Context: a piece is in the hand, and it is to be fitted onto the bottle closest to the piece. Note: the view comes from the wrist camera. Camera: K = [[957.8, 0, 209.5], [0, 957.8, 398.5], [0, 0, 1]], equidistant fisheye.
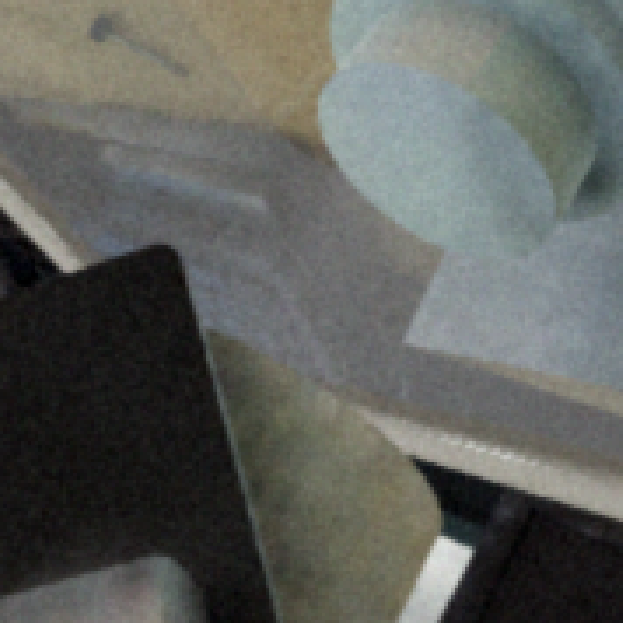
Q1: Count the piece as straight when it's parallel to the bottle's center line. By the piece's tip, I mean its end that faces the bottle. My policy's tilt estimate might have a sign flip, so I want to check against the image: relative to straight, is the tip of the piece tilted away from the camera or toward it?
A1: The tip is tilted away from the camera.

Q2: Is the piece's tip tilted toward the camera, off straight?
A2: No.

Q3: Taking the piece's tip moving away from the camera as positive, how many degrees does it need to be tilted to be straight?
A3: -4°

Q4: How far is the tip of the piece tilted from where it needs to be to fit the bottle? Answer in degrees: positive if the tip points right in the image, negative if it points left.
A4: -6°

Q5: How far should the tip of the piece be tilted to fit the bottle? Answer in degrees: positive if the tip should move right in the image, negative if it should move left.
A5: +6°

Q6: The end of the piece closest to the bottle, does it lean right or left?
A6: It leans left.

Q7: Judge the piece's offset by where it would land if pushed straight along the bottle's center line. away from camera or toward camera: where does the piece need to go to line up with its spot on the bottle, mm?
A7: toward camera, 1.7 mm
